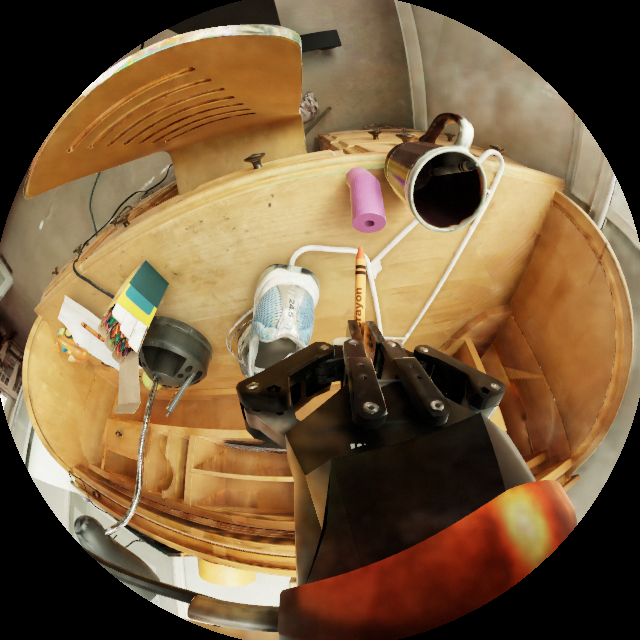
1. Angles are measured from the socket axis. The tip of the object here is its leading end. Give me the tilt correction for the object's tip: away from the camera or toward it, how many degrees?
Away from the camera, 11°
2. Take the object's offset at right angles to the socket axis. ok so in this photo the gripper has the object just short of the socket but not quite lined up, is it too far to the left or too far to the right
too far to the left
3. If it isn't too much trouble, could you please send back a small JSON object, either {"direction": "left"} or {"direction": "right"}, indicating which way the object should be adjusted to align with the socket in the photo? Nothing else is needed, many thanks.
{"direction": "right"}
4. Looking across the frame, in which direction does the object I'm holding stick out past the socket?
To the left.
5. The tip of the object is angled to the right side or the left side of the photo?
It is angled to the right side.
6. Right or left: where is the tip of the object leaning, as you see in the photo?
right
